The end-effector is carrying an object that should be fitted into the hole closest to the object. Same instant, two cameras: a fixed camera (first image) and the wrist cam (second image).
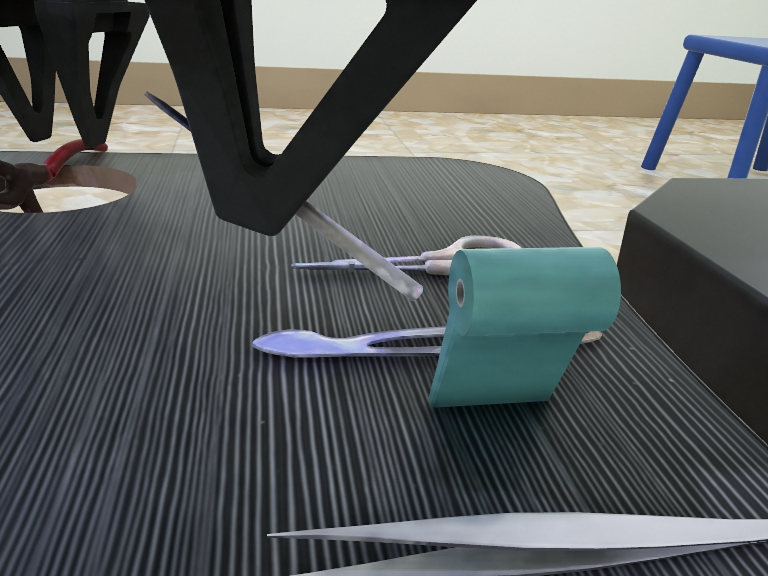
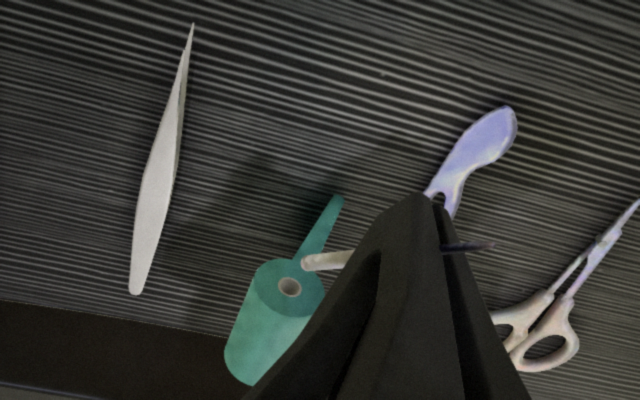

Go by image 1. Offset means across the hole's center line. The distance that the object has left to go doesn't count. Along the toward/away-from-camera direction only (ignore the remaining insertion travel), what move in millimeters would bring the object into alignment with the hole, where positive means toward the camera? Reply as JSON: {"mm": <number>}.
{"mm": 2.2}

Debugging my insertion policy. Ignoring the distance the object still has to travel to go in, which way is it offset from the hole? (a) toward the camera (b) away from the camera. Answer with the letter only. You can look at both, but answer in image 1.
b

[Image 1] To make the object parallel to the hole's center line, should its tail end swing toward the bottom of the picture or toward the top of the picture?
down

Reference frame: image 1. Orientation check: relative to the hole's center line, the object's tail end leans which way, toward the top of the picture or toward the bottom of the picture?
up

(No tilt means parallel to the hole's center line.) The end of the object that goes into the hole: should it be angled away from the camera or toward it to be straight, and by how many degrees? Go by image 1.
Toward the camera, 5°

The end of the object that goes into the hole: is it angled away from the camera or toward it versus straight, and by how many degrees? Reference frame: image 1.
Away from the camera, 5°
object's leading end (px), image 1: (418, 294)
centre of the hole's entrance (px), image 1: (460, 292)
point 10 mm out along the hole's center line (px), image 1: (418, 293)
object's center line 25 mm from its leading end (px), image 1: (331, 230)
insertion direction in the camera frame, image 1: [0.98, -0.02, 0.18]
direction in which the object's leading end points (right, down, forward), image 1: [0.79, 0.58, 0.21]
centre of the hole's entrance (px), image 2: (289, 286)
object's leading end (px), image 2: (307, 263)
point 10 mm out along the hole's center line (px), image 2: (300, 263)
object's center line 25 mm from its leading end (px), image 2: (353, 258)
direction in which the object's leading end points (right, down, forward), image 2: [-0.44, 0.13, 0.89]
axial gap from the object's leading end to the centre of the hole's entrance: 9.4 mm
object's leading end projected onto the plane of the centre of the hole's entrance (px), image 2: (296, 285)
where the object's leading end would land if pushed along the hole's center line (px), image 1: (457, 293)
